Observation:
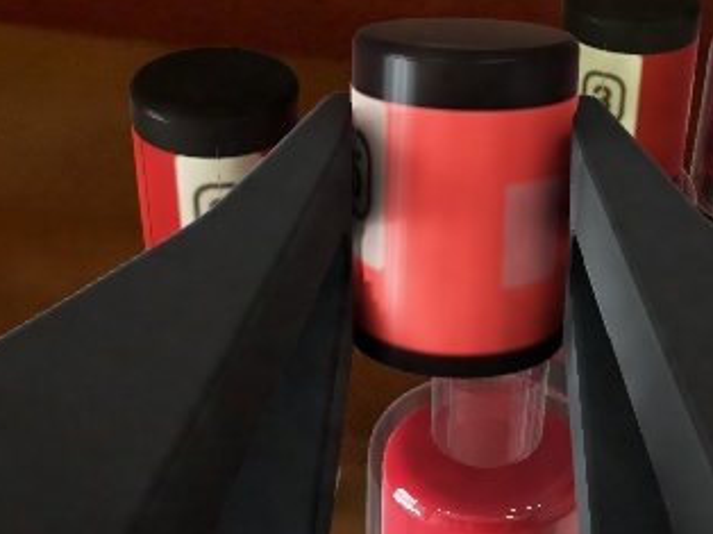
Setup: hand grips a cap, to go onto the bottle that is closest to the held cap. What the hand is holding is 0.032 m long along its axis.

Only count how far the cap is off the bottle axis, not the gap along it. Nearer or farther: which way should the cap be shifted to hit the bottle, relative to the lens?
Farther
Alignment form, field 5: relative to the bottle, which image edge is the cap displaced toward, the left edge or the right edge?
Left edge
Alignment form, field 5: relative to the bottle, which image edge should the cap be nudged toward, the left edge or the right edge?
Right edge
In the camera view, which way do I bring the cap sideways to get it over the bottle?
To the right
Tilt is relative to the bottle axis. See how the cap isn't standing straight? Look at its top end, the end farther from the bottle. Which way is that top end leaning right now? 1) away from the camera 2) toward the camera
1
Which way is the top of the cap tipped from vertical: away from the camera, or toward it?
away
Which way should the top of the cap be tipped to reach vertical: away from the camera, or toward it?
toward
